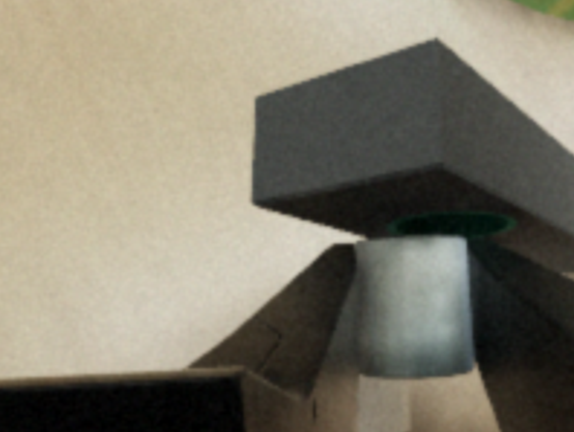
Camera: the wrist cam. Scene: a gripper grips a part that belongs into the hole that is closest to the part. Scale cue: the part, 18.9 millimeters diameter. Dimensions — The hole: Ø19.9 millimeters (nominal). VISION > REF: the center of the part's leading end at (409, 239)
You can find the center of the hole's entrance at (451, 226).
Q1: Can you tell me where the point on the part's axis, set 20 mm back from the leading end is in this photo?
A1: (415, 363)

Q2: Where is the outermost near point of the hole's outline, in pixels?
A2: (452, 213)

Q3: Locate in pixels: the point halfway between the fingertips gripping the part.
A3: (398, 270)

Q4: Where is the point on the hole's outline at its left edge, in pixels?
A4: (394, 228)

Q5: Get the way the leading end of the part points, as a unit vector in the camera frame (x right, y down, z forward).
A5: [-0.03, -0.98, 0.21]

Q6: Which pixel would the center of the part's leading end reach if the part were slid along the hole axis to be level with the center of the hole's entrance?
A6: (409, 222)

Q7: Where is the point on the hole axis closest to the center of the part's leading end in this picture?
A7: (451, 243)

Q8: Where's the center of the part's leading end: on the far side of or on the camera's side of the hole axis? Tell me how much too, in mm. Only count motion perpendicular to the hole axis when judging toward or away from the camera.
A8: Unclear from this view: somewhere between 12 mm to the camera's side and 1 mm to the camera's side. I'd look again from closer, or from another side.

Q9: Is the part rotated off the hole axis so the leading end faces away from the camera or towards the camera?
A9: towards

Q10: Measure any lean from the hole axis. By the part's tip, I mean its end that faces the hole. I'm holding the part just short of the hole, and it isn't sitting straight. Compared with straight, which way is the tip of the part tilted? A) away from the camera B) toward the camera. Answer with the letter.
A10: B

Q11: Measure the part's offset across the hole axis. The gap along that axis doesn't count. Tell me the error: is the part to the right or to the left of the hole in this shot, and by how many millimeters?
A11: To the left, 7 millimeters

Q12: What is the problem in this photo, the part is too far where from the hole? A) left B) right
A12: A

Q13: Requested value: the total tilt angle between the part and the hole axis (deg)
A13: 6 degrees
